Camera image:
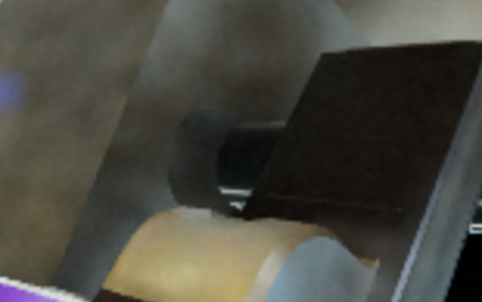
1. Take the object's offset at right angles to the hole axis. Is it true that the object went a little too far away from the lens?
Yes
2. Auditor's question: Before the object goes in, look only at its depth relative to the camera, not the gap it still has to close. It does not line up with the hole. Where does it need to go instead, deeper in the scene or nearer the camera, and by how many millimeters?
Nearer the camera, 1.5 mm
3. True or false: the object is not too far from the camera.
False
